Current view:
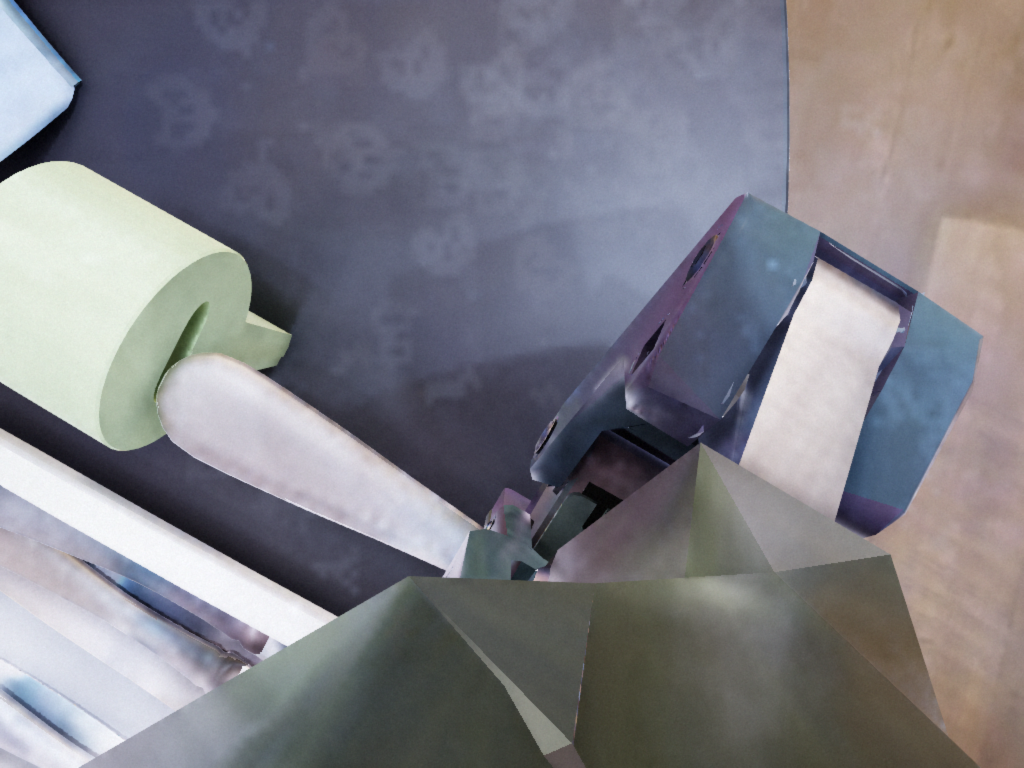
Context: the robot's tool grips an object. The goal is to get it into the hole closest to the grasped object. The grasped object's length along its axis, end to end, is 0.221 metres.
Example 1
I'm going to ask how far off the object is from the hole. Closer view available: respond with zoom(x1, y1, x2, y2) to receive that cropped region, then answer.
zoom(20, 200, 450, 630)
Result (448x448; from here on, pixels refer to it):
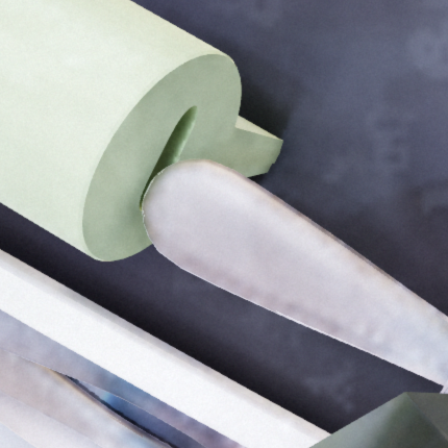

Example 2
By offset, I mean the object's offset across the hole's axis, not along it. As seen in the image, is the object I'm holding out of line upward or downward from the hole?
downward

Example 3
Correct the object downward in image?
No

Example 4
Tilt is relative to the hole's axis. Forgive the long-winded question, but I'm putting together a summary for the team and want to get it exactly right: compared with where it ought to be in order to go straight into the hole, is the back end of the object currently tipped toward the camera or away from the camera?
Away

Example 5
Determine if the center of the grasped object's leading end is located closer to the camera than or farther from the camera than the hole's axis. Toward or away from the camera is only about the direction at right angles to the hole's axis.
closer

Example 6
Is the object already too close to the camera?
Yes
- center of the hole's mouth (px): [168, 158]
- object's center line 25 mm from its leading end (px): [266, 252]
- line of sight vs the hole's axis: 65°
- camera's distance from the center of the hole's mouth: 19.1 cm
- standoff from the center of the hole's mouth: 2.1 mm
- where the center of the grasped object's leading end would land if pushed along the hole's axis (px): [139, 180]
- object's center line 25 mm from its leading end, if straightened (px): [261, 252]
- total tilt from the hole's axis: 9°
